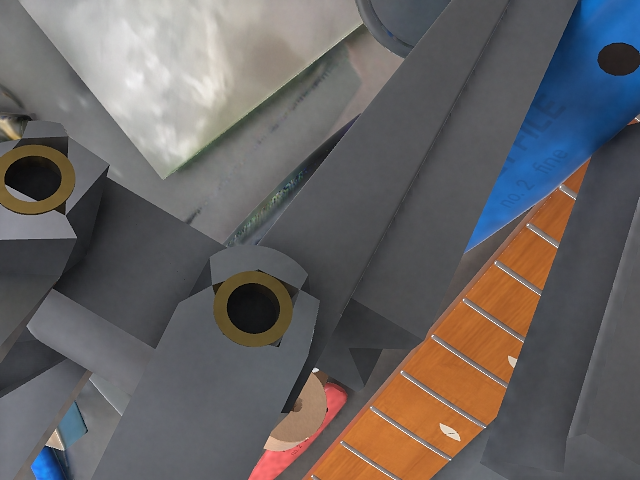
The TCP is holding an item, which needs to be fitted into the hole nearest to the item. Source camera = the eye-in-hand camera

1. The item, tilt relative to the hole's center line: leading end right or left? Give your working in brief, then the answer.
Leading end at (312, 370)
50 mm back along its center line: (347, 333)
If it were straight, that would be at (357, 328)
The difference has a component of 9.5 px left
At about 3.03 px/mm, that's 9.5 / 3.03 = 3.1 mm
Its tail end leans asin(3.1 / 50) = 4° that way, so its leading end points right
So: right
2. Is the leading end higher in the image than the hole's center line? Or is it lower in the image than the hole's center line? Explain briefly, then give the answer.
Leading end at (312, 370), hole at (289, 401)
Gap along the axis ≈ 37.9 mm
Pushed straight in, it lands at (287, 393)
Its miss has a component of 8.2 px toward the top of the picture
Scale that way ≈ 2.34 px/mm
Offset = 8.2 / 2.34 = 3.5 mm
So: higher
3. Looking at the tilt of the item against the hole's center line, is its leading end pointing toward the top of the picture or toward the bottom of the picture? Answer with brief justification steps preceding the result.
Leading end at (312, 370)
50 mm back along its center line: (347, 333)
If it were straight, that would be at (357, 328)
The difference has a component of 5.6 px toward the bottom of the picture
At about 3.05 px/mm, that's 5.6 / 3.05 = 1.8 mm
Its tail end leans asin(1.8 / 50) = 2° that way, so its leading end points toward the top of the picture
So: up
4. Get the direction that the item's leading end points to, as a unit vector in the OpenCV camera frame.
[-0.23, 0.41, 0.88]
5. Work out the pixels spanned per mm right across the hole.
2.3
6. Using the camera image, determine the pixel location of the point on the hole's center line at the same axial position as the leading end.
(314, 379)
